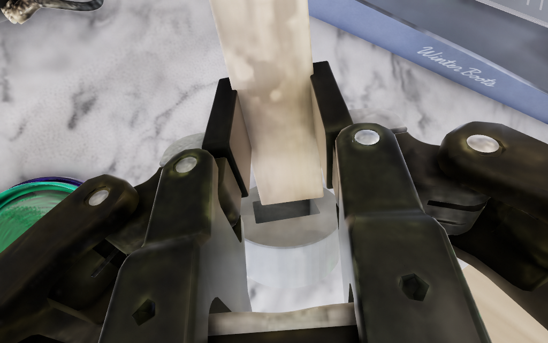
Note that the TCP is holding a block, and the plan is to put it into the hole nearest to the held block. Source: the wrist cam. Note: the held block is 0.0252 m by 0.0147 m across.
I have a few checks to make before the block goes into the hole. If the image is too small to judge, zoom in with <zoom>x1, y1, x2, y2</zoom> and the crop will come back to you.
<zoom>130, 0, 430, 300</zoom>
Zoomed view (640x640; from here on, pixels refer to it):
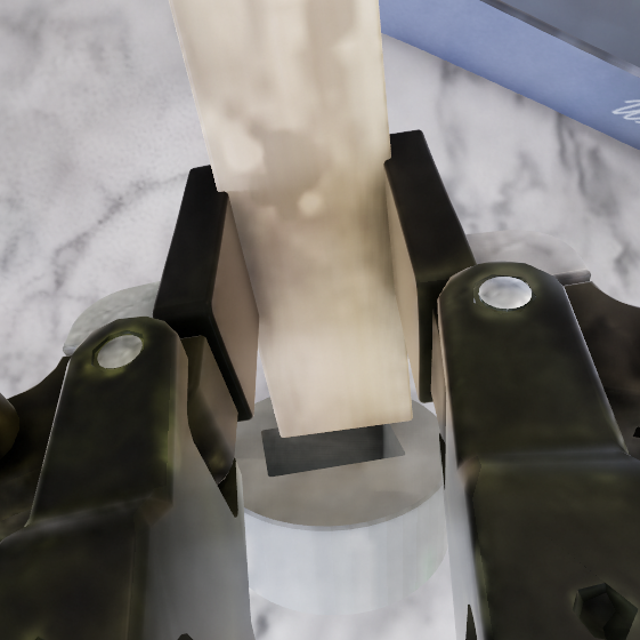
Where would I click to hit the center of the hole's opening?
(329, 442)
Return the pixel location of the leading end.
(344, 406)
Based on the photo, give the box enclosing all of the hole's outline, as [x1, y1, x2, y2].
[260, 411, 406, 477]
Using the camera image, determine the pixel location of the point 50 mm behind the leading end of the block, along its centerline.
(300, 147)
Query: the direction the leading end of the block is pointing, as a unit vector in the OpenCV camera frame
[0.17, 0.82, 0.55]
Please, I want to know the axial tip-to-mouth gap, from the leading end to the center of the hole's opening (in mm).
7.0 mm
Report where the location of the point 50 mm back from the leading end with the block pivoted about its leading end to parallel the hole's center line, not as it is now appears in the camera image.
(330, 137)
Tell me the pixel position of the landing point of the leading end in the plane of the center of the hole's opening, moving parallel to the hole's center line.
(345, 436)
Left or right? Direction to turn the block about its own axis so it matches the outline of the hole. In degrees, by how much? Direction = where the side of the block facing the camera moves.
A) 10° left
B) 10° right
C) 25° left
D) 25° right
B
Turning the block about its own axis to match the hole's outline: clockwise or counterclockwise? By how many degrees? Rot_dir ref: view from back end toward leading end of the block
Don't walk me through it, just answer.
Counterclockwise, 10°
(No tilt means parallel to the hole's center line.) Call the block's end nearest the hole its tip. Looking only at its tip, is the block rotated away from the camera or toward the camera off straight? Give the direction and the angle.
Away from the camera, 7°
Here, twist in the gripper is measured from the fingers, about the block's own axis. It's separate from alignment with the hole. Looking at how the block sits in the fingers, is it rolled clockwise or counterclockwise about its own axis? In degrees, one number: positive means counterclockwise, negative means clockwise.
+1
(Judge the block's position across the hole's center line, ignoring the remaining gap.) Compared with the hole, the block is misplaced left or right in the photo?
Right
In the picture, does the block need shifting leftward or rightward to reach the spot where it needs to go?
It needs shifting leftward.
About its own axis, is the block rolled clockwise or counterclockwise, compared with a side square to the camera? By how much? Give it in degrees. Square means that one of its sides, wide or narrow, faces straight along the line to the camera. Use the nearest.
Clockwise, 2°
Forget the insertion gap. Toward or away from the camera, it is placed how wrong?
Too far away from the camera
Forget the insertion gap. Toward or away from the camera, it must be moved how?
Toward the camera
